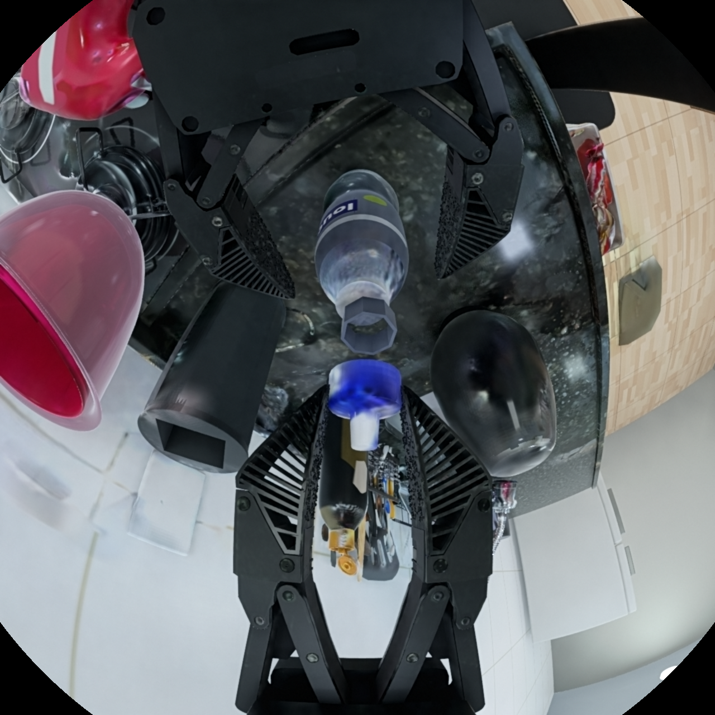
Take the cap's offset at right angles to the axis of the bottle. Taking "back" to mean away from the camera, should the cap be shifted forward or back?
forward
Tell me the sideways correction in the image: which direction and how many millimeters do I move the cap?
Right, 1.9 mm
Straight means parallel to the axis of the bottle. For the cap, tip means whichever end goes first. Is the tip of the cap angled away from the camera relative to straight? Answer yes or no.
no
